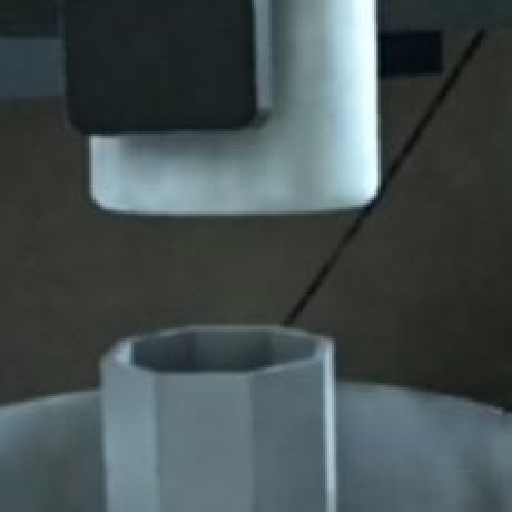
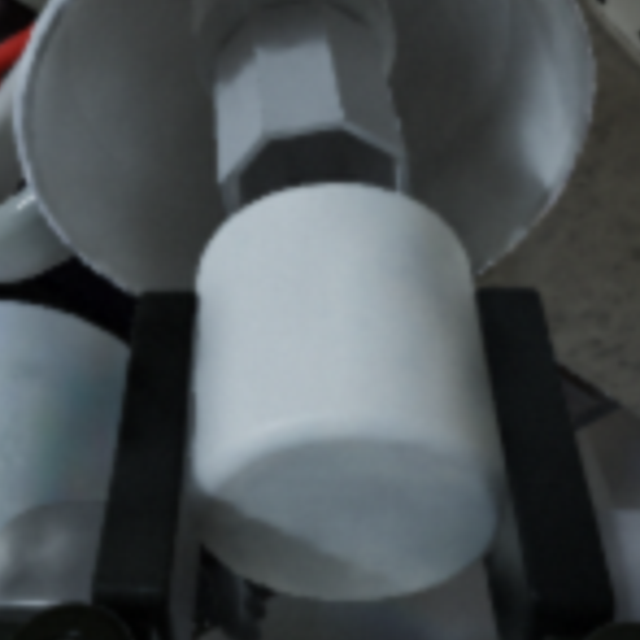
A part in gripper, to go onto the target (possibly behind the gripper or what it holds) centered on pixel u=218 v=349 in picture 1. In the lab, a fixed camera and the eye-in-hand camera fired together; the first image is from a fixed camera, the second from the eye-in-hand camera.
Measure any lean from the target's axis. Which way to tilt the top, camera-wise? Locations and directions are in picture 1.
Toward the camera.

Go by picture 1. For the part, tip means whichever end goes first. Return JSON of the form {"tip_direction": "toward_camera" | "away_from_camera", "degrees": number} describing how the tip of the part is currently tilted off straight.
{"tip_direction": "toward_camera", "degrees": 4.0}

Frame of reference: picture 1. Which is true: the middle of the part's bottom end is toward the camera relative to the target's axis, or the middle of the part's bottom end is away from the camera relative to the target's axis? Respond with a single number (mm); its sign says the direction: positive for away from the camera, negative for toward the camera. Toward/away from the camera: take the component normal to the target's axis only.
-1

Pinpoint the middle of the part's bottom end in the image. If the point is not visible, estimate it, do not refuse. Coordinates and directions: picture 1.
(235, 206)

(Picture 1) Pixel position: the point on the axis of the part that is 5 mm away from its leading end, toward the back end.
(235, 164)

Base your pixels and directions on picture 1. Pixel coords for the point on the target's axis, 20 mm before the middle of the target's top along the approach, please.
(212, 187)

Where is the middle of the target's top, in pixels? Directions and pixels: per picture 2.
(317, 197)

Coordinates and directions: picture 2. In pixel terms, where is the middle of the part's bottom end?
(331, 274)

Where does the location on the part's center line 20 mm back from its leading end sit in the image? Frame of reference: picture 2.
(339, 406)

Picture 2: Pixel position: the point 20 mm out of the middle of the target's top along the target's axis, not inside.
(333, 302)

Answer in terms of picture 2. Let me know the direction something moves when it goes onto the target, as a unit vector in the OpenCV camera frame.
[-0.04, -0.59, 0.81]

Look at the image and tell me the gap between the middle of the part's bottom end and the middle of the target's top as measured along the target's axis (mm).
18 mm

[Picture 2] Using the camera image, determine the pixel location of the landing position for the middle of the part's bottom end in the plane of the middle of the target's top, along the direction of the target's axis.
(317, 182)

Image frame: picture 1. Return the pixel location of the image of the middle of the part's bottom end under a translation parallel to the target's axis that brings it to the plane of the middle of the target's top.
(240, 350)
